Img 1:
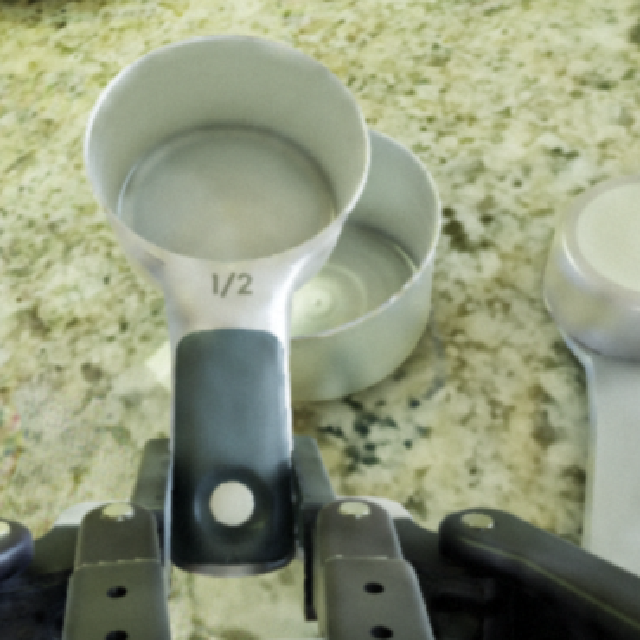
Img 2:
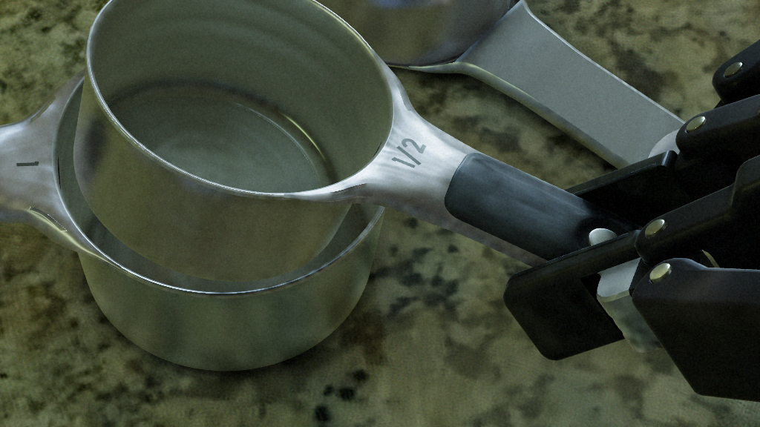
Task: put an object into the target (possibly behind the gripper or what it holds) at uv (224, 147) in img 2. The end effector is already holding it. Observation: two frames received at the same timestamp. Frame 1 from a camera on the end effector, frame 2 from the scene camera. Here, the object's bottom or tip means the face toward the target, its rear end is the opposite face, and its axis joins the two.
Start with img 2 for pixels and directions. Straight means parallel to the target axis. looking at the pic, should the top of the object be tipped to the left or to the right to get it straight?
left

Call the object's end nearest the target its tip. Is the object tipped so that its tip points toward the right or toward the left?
Its tip points toward the left.

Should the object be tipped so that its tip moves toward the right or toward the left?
Its tip should move toward the right.

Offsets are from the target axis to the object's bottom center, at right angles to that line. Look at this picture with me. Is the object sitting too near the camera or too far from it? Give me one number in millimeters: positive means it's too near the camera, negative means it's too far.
+18 mm

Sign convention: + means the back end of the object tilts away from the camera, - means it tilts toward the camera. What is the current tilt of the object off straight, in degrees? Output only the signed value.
+8

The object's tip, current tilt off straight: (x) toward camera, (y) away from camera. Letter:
x

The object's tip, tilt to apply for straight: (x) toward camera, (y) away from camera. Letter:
y

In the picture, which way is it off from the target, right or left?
left
